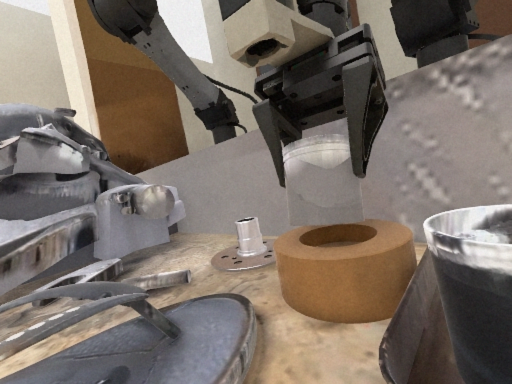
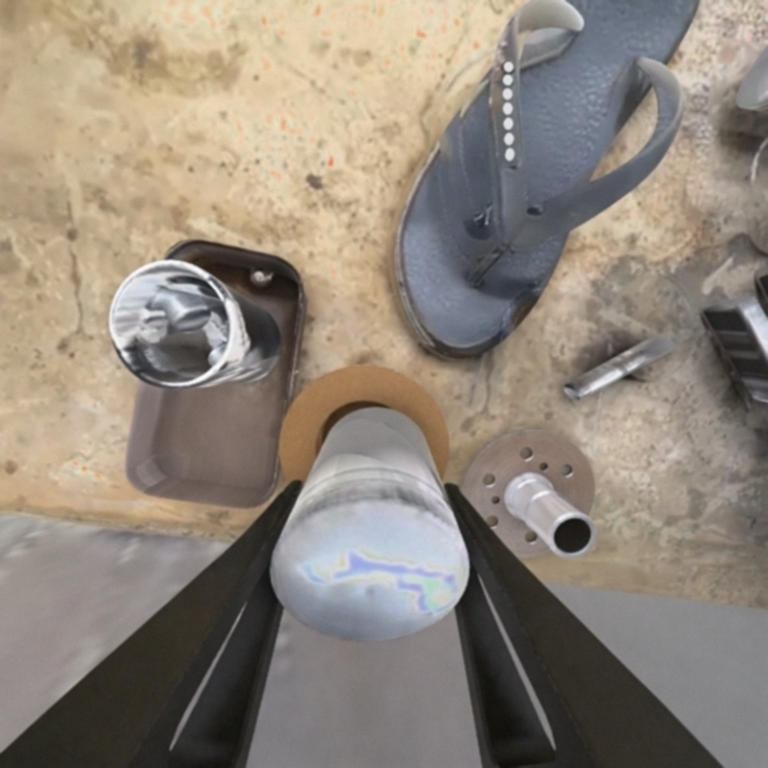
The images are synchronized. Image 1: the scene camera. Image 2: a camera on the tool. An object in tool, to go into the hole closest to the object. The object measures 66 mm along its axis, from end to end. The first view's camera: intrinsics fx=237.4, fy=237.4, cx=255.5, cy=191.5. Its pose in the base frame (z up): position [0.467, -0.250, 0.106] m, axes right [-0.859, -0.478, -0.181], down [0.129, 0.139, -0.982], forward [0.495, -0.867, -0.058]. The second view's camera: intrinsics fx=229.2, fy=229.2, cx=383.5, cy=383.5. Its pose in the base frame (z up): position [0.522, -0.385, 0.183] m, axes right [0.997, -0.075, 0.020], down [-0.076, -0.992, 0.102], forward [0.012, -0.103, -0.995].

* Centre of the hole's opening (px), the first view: (336, 234)
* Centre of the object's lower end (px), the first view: (325, 223)
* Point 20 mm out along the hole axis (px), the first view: (332, 209)
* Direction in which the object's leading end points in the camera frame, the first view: [0.07, 0.99, -0.11]
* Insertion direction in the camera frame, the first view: [0.18, 0.98, 0.06]
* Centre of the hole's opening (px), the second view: (364, 450)
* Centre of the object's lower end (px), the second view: (375, 456)
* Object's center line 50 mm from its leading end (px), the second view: (374, 544)
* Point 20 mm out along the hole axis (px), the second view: (362, 466)
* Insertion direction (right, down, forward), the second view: [-0.02, -0.10, 0.99]
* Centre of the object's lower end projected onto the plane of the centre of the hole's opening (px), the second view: (376, 449)
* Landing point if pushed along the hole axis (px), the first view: (327, 234)
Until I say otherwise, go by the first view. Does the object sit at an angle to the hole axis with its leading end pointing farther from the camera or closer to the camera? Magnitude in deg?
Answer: Closer, 11°
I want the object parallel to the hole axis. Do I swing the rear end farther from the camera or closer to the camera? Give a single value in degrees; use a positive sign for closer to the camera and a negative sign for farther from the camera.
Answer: 11
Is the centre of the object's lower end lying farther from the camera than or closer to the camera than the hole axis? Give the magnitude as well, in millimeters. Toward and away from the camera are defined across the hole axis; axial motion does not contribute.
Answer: Farther, 1.6 mm
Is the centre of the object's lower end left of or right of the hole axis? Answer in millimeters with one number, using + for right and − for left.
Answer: -6.6
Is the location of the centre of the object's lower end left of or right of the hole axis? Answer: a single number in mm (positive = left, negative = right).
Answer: 6.6
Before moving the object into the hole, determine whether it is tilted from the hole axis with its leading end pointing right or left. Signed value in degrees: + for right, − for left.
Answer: -3
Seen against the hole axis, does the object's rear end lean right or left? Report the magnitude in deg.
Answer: Right, 3°
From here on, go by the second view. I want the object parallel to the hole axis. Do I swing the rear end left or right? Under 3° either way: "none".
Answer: none
